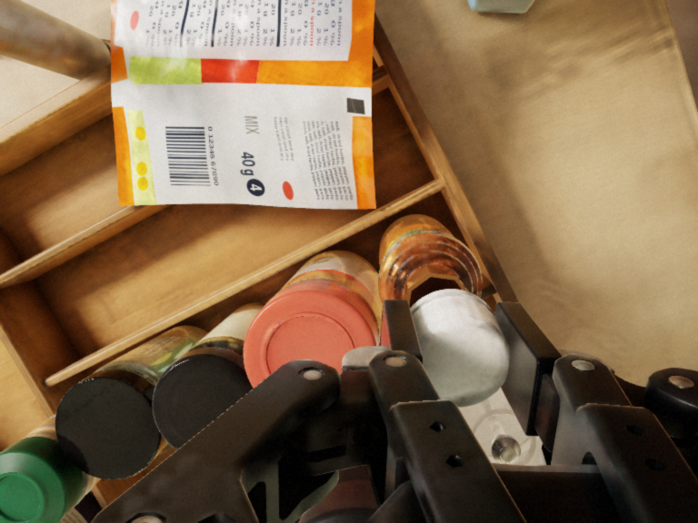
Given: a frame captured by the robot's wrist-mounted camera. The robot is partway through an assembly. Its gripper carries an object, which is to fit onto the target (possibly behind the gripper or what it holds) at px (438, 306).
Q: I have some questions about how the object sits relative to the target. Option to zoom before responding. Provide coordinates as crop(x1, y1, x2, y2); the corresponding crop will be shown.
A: crop(360, 240, 540, 420)
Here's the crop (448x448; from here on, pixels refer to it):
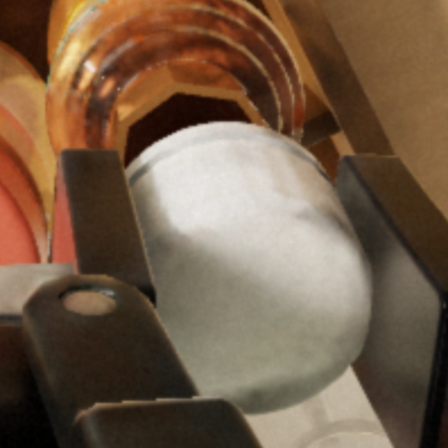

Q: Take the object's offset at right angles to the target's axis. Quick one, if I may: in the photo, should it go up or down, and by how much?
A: Up, 3.3 mm

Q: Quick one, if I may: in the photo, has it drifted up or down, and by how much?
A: Down, 3.3 mm

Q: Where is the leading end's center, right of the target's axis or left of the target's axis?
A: Right

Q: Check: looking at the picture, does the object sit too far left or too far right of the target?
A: Too far right

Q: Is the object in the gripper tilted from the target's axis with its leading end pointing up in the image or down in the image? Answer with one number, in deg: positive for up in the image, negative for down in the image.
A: 9

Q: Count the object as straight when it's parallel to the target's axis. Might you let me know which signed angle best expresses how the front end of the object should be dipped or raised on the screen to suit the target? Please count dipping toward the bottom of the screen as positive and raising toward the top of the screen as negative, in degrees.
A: +9°

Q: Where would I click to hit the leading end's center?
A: (220, 233)

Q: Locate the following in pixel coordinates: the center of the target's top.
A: (195, 165)

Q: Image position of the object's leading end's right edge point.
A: (340, 231)

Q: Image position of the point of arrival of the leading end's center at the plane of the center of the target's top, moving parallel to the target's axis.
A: (203, 188)
